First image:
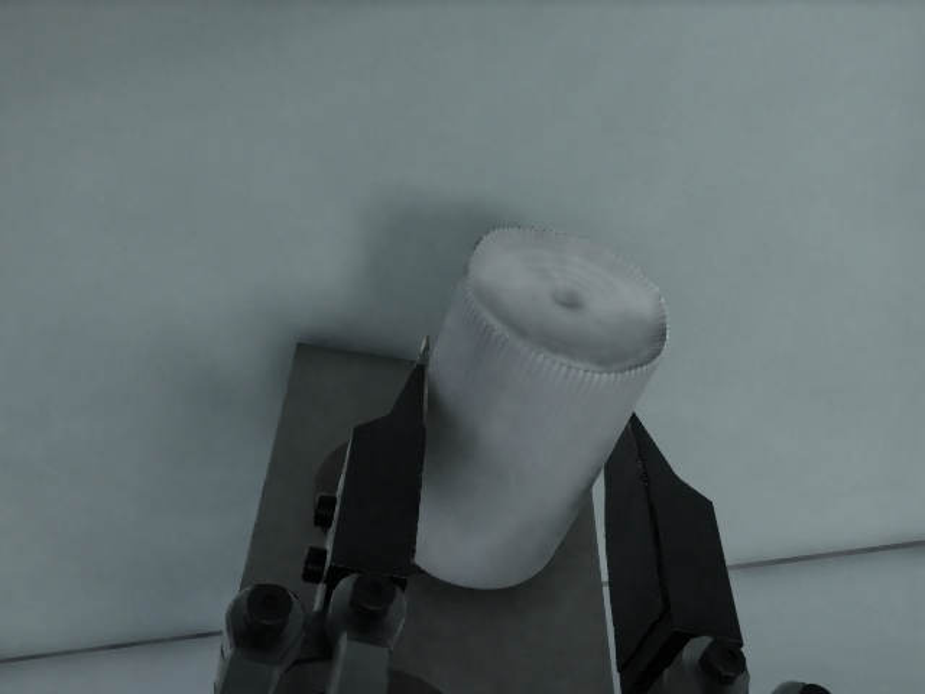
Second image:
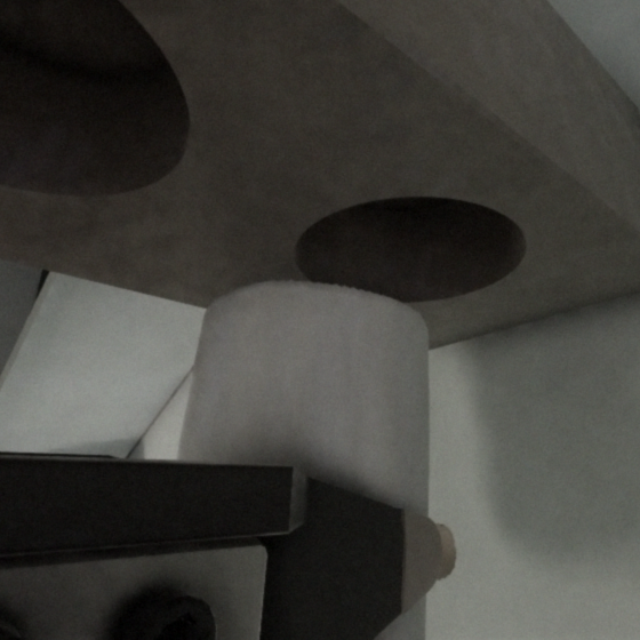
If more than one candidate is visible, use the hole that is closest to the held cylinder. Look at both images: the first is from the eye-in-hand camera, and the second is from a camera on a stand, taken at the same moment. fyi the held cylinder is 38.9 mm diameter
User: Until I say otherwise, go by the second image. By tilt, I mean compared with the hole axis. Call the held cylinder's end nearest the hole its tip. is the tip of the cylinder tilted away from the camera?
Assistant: no

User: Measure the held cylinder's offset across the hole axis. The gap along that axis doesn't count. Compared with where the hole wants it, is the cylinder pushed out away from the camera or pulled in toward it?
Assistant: Pushed out

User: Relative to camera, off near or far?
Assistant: Far

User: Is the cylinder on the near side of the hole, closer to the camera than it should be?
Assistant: No

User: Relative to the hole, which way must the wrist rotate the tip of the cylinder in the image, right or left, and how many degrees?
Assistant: Left, 3 degrees

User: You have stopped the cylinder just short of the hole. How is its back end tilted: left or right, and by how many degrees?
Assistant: Left, 3°

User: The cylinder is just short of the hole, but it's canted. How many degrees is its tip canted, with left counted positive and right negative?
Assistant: -3°

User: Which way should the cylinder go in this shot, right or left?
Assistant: It should go right.

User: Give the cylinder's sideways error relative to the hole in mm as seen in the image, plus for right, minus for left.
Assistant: -15.6 mm
